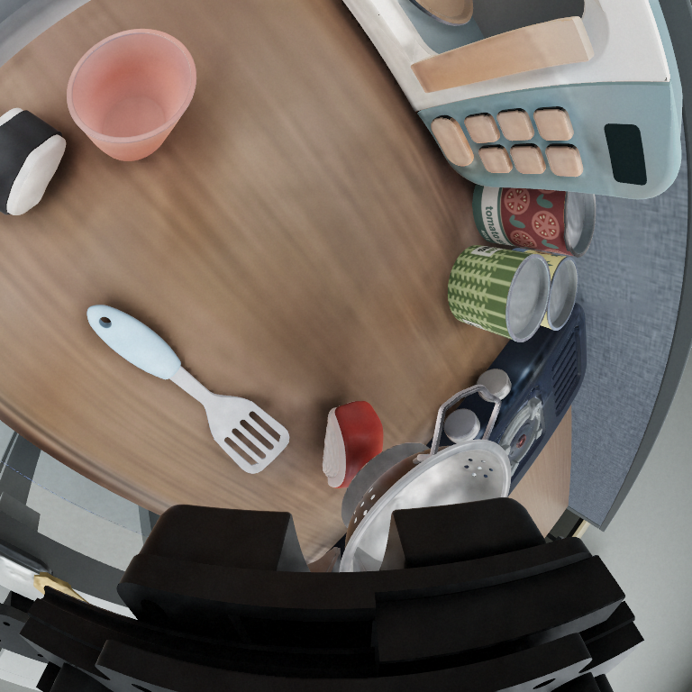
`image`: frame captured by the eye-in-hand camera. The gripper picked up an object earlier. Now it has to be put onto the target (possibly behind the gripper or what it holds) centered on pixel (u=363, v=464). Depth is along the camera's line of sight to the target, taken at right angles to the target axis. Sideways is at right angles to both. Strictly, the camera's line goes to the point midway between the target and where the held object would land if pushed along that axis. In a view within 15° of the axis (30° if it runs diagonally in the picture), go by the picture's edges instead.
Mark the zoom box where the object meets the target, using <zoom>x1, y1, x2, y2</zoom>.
<zoom>310, 400, 480, 570</zoom>
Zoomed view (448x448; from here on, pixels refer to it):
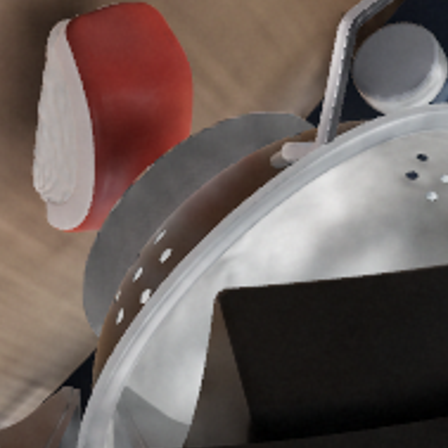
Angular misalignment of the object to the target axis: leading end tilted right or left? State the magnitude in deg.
1 deg right
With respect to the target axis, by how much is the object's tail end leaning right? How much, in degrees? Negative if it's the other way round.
-1
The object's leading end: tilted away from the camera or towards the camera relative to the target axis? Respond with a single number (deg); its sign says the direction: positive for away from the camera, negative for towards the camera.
7
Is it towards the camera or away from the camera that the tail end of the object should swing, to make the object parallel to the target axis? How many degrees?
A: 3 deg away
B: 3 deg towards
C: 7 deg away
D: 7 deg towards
C
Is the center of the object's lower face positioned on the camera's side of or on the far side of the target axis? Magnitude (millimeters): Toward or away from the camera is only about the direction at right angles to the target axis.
2.8 mm to the camera's side
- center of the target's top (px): (140, 169)
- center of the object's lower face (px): (216, 241)
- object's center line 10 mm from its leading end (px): (245, 269)
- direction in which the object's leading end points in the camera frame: [-0.45, -0.24, 0.86]
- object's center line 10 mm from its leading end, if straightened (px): (248, 271)
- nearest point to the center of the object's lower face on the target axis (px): (221, 246)
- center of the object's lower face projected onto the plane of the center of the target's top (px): (135, 164)
